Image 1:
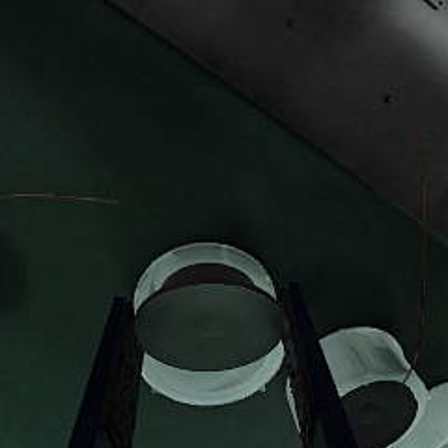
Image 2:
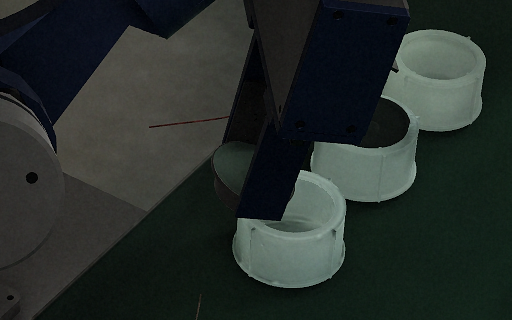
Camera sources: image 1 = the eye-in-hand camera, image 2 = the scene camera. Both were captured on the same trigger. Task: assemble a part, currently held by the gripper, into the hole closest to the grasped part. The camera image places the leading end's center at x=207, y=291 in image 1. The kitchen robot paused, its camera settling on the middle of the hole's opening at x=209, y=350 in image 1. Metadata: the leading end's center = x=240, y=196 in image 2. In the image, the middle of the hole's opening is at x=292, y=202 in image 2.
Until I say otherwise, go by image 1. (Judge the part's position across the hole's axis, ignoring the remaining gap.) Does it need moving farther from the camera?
Yes.
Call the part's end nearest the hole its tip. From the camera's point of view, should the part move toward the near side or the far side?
Toward the far side.
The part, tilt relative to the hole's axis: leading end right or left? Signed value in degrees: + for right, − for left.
3
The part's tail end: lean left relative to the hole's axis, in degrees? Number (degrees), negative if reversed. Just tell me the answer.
3
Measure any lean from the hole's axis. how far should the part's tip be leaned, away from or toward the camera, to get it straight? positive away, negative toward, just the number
+21°
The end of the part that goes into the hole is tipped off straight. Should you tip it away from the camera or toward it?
away
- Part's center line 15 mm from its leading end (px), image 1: x=209, y=323
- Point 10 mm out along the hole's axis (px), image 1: x=211, y=364
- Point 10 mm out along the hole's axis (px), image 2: x=293, y=189
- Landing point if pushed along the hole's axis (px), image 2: x=240, y=203
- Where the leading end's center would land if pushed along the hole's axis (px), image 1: x=207, y=284
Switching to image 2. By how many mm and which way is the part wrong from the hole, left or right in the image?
30 mm left
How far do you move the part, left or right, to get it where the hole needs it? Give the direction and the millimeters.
30 mm right
